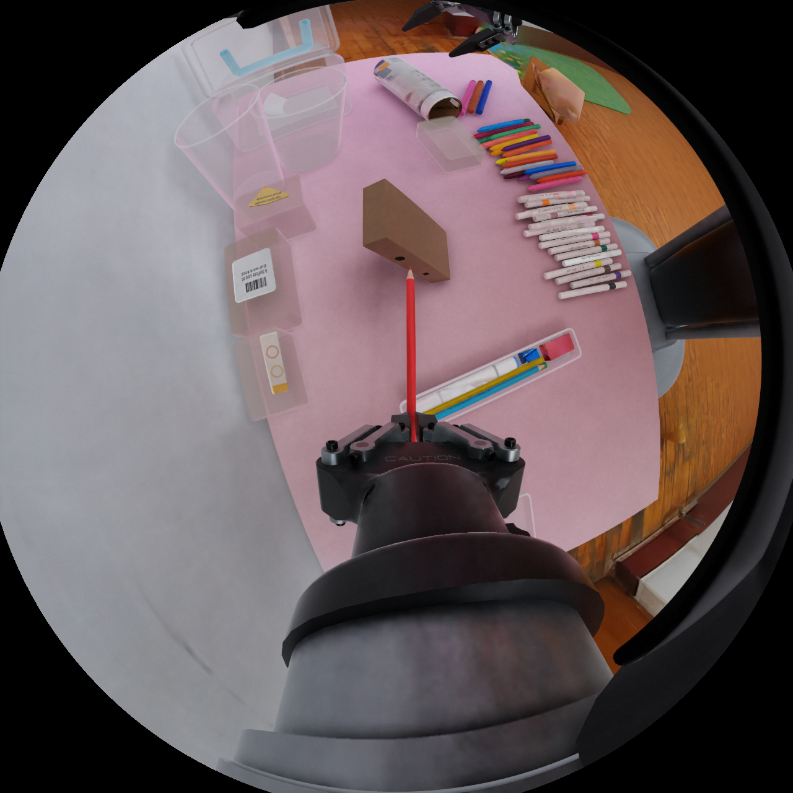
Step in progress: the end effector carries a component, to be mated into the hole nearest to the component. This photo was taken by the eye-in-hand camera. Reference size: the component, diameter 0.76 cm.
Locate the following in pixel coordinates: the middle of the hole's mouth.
(399, 258)

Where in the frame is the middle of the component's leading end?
(410, 267)

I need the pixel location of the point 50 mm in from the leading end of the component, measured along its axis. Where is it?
(410, 320)

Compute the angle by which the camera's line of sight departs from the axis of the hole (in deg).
66°

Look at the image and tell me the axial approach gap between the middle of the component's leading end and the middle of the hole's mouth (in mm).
9.7 mm

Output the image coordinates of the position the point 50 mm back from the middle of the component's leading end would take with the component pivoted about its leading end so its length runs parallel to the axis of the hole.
(412, 321)

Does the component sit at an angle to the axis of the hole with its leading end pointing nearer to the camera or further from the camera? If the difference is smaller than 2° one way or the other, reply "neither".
Further

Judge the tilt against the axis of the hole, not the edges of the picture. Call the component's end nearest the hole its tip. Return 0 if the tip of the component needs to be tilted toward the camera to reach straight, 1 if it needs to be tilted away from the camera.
0

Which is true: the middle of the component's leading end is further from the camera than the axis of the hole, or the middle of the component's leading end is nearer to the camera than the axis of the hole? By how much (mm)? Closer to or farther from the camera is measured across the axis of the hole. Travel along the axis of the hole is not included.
Can't tell exactly from this view: probably between 10.0 mm nearer and 0.0 mm. I'd look again from closer, or from another side.

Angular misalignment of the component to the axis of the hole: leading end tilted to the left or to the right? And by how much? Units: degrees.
Right, 2°
